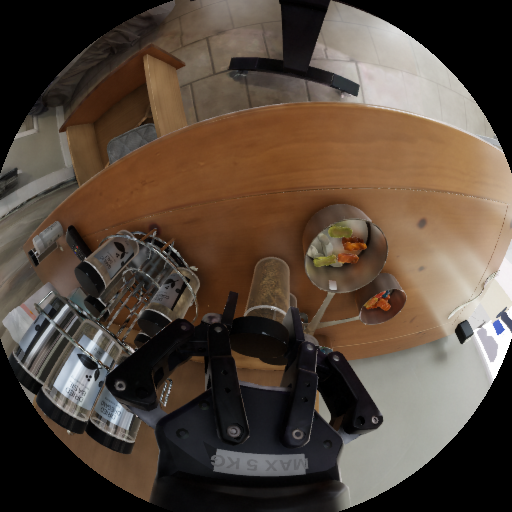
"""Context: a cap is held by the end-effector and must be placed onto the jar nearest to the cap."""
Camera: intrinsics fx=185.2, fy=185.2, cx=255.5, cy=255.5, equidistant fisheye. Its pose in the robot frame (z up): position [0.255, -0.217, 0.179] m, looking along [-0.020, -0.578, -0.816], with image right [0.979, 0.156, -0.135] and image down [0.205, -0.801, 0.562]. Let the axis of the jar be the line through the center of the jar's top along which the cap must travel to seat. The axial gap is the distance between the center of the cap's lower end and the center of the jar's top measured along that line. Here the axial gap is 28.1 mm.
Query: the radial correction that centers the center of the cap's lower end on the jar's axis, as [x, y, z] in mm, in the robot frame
[8.0, -24.4, 0.0]
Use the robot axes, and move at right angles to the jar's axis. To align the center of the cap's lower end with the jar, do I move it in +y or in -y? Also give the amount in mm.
24.4 mm -y
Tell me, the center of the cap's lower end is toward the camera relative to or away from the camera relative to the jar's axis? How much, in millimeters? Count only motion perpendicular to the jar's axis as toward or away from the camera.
25.1 mm toward
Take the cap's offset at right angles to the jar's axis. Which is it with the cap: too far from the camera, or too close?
Too close to the camera, 25.1 mm.
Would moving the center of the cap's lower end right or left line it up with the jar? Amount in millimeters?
5.2 mm right
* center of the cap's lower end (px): [258, 332]
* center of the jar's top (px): [266, 321]
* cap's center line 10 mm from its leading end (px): [256, 344]
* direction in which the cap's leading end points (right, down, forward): [0.15, -0.61, 0.77]
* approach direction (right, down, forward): [0.13, -0.56, 0.82]
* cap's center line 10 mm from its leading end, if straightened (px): [256, 344]
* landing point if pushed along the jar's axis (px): [262, 304]
